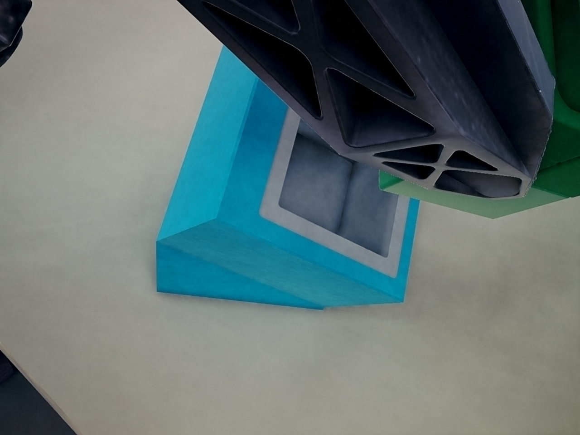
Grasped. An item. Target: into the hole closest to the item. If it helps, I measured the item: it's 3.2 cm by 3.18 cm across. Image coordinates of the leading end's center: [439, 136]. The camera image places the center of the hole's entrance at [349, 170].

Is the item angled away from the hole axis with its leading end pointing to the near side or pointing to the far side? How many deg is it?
Far side, 5°
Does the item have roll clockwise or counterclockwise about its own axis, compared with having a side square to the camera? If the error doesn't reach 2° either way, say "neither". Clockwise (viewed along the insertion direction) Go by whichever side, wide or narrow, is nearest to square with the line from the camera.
Clockwise
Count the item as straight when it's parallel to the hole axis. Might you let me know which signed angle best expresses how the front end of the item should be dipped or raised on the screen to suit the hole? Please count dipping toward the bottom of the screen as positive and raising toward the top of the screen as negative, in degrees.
-5°
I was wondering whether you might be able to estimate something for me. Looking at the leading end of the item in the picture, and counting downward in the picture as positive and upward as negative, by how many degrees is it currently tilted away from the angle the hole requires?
+5°
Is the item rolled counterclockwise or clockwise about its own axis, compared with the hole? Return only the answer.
Counterclockwise
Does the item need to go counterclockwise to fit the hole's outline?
No
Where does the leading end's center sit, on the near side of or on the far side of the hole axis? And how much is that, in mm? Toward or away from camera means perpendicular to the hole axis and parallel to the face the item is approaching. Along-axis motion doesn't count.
Near side, 2.7 mm
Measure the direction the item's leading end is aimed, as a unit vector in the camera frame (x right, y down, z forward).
[-0.45, 0.22, 0.86]
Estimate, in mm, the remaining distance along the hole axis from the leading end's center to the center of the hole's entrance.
33.4 mm
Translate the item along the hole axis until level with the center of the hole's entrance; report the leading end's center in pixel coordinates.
[342, 173]
